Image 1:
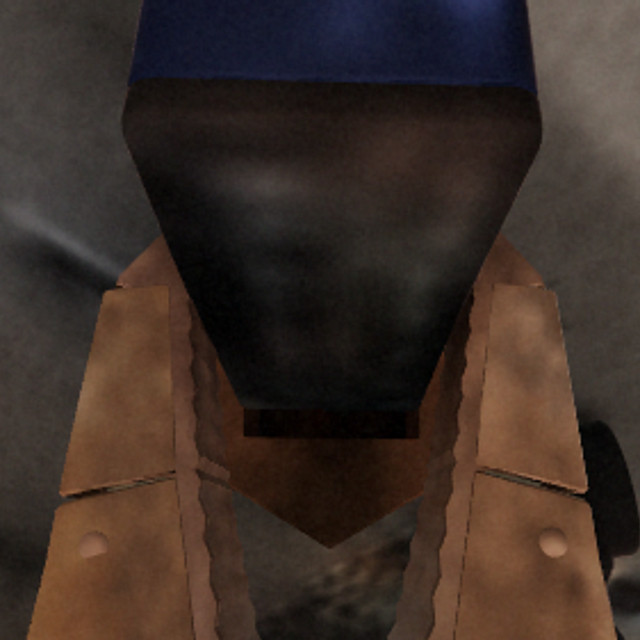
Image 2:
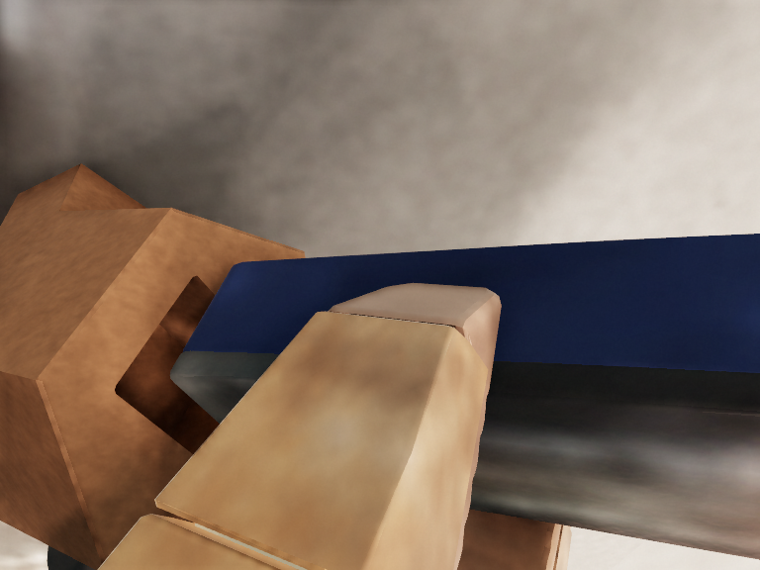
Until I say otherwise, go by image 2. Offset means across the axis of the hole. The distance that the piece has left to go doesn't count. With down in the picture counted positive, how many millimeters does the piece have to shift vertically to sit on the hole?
5 mm
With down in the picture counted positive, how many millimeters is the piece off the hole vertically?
-5 mm
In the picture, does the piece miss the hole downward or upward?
It misses upward in the picture.
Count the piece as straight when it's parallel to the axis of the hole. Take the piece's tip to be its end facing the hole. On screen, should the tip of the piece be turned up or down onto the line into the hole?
up
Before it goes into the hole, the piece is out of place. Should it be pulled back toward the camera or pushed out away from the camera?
Pulled back
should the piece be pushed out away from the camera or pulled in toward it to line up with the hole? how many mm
pulled in toward the camera, 2 mm
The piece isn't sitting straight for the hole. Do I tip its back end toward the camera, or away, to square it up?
Toward
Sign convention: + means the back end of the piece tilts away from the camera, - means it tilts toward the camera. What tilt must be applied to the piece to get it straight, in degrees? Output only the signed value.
-3
